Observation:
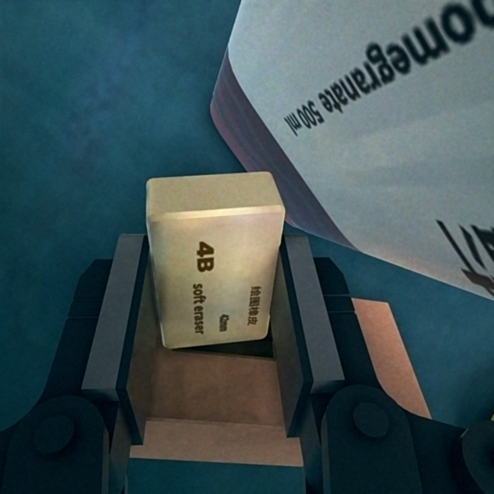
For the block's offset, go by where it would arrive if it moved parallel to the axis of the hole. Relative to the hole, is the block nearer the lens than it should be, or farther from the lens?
Nearer
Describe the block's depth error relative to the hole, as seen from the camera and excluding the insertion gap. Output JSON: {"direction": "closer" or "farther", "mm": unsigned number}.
{"direction": "closer", "mm": 6}
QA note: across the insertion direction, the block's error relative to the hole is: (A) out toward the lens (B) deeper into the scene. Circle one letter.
A
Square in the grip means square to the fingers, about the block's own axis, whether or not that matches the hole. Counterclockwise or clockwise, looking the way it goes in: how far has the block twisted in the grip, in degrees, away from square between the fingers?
counterclockwise, 6 degrees
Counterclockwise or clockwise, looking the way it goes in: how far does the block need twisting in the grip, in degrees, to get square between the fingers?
clockwise, 6 degrees
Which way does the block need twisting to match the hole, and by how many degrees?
Clockwise, 8°
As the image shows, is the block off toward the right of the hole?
No
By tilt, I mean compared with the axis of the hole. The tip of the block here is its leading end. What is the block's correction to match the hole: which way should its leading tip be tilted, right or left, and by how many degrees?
Left, 10 degrees
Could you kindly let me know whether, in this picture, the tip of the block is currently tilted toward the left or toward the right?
The tip is tilted toward the right.
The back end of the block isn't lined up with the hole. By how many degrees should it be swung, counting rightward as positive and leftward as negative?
+10°
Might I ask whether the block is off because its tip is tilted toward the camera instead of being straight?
No
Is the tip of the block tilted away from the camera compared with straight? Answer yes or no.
yes
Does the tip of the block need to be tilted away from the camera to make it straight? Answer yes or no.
no
